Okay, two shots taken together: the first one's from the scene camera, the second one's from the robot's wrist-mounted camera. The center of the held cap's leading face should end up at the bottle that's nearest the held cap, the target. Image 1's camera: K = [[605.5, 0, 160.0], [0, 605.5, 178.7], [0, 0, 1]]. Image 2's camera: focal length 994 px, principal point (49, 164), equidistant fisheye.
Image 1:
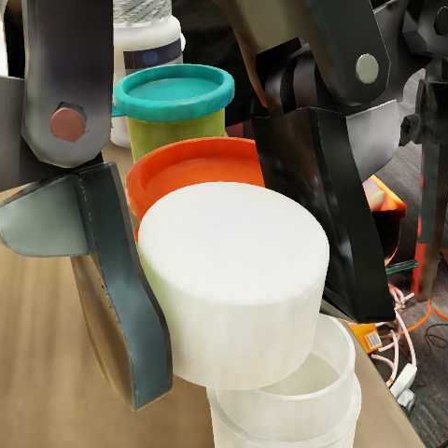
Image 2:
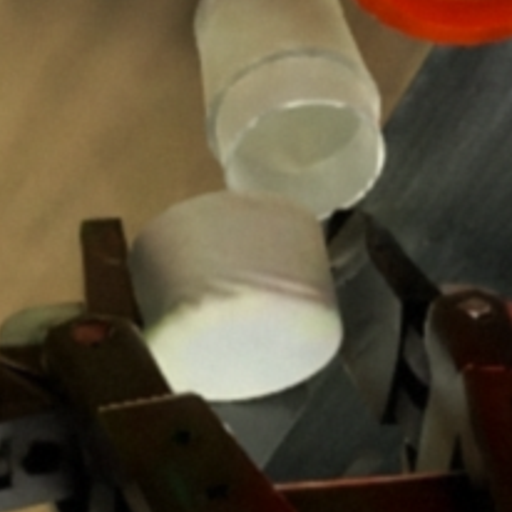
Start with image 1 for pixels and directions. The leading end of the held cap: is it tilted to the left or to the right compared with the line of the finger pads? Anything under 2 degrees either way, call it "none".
none
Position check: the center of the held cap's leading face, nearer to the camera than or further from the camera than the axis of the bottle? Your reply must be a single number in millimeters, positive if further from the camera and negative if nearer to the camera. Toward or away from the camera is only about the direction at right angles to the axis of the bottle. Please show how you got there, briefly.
Image 1: leading end at (224, 315), bottle at (282, 343)
Image 2: leading end at (226, 251), bottle at (305, 165)
Let g be the gap along the axis, d the offset away from image 1's camera, and s the offset to the right in image 1
s ≈ -11.4 mm
In image 1 it looks 4.4 mm out along the axis: 0.72 g + 0.69 d + 0.04 s = 4.4
In image 2 it looks 10.8 mm out along the axis: 0.69 g - 0.45 d + 0.57 s = 10.8
Solving: g = 17.6 mm, d = -11.4 mm
Final answer: -11.4
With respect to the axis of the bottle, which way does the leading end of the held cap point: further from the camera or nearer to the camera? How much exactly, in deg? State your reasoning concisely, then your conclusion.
If it were straight, the held cap would be seen about 49° from end-on
It's seen about 44° from end-on
Its tail end leans 49 - 44 = 5° nearer to the camera, so its leading end points further from the camera
Final answer: 5 degrees further
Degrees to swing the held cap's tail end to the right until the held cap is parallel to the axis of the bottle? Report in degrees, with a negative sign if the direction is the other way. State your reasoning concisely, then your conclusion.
Leading end at (224, 315)
20 mm back along its center line: (232, 231)
If it were straight, that would be at (219, 225)
The difference has a component of 13.8 px to the right
At about 5.95 px/mm, that's 13.8 / 5.95 = 2.3 mm
Its tail end leans asin(2.3 / 20) = 7° that way, so its leading end points to the left
Final answer: -7
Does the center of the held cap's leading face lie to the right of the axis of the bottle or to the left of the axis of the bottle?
left
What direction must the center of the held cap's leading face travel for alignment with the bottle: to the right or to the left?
right
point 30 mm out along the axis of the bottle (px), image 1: (283, 225)
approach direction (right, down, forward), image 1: [0.09, 0.88, 0.47]
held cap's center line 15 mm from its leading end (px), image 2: (239, 329)
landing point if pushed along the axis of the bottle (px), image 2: (216, 179)
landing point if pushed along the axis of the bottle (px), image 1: (227, 384)
